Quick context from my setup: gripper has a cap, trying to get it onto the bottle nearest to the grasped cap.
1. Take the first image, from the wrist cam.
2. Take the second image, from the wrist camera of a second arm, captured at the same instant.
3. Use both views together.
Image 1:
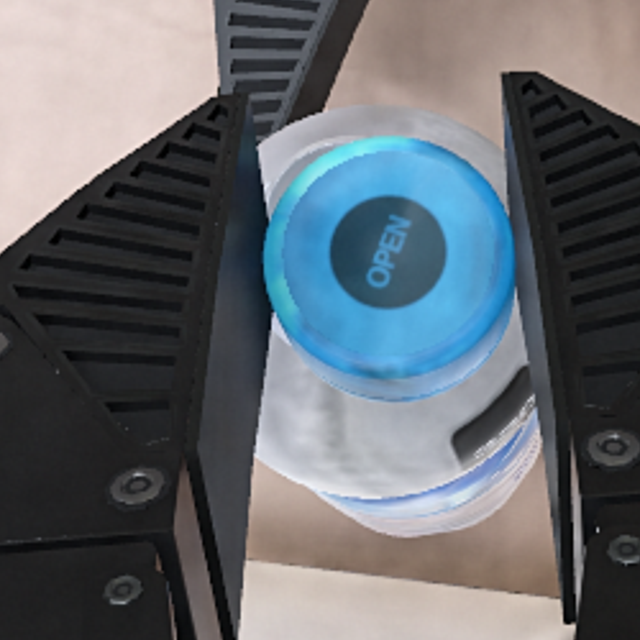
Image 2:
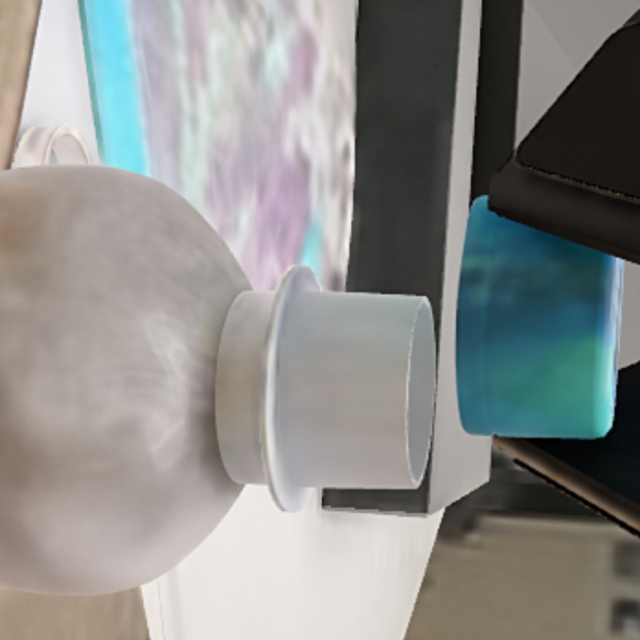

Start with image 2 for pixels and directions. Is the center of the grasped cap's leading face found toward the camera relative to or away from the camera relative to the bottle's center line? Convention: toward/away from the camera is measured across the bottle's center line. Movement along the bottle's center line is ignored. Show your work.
Image 2: leading end at [473, 316], bottle at [421, 392]
Image 1: leading end at [395, 284], bottle at [349, 224]
Let g be the gap along the axis, d the offset away from image 2's camera, and s the offset downward in image 2
s ≈ -10.0 mm
In image 2 it looks 6.0 mm out along the axis: 0.99 g + 0.14 d = 6.0
In image 1 it looks -9.4 mm out along the axis: 0.26 g - 0.69 d + 0.68 s = -9.4
Solving: g = 5.2 mm, d = 5.7 mm
Final answer: Away

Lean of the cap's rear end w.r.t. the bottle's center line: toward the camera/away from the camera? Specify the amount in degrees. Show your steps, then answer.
If it were straight, the cap would be seen about 84° from end-on
It's seen about 83° from end-on
Its rear end leans 84 - 83 = 1° toward the camera, so its leading end points away from the camera
Final answer: Toward, 1 degree

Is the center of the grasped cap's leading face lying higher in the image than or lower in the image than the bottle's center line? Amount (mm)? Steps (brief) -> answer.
Leading end at [473, 316], bottle at [421, 392]
Gap along the axis ≈ 5.3 mm
Pushed straight on, it lands at [431, 316]
Its miss has a component of 76.4 px up in the image
Scale that way ≈ 7.65 px/mm
Offset = 76.4 / 7.65 = 10.0 mm
Final answer: Higher, 10.0 mm

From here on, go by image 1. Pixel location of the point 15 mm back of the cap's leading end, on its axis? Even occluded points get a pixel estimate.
[389, 255]

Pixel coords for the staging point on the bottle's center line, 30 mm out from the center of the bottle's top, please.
[326, 160]

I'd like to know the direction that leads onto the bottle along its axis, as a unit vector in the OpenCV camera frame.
[0.01, 0.24, 0.97]

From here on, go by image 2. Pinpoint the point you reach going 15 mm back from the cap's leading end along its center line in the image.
[600, 317]

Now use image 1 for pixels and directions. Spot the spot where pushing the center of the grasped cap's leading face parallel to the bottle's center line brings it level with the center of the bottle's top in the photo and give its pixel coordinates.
[398, 293]
